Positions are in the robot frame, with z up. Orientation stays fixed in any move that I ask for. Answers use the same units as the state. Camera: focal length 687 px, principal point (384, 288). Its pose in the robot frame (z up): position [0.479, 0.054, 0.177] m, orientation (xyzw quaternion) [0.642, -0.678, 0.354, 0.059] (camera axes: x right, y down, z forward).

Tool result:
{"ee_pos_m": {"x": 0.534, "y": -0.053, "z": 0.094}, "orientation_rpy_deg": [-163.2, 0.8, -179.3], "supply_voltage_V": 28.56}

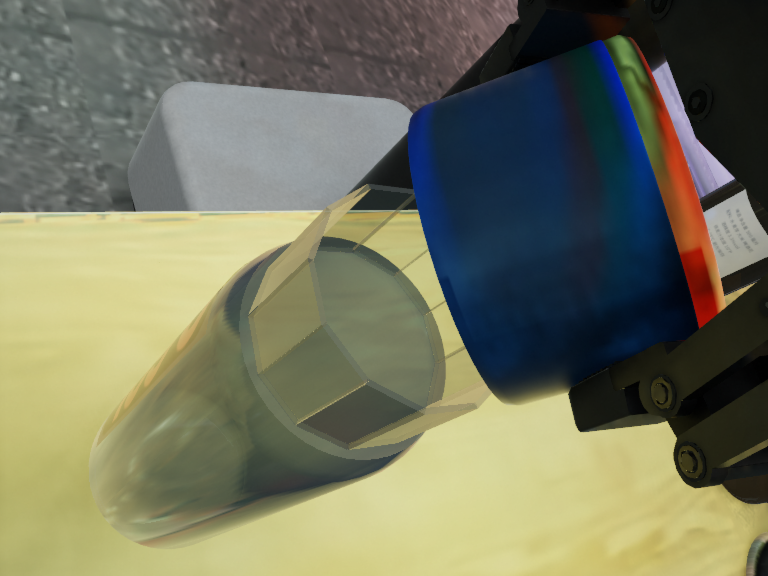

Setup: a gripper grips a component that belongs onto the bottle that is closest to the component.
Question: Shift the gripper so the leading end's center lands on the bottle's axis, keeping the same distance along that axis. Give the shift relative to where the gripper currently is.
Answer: {"x": 0.000, "y": 0.000, "z": 0.000}

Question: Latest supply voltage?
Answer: 28.56 V
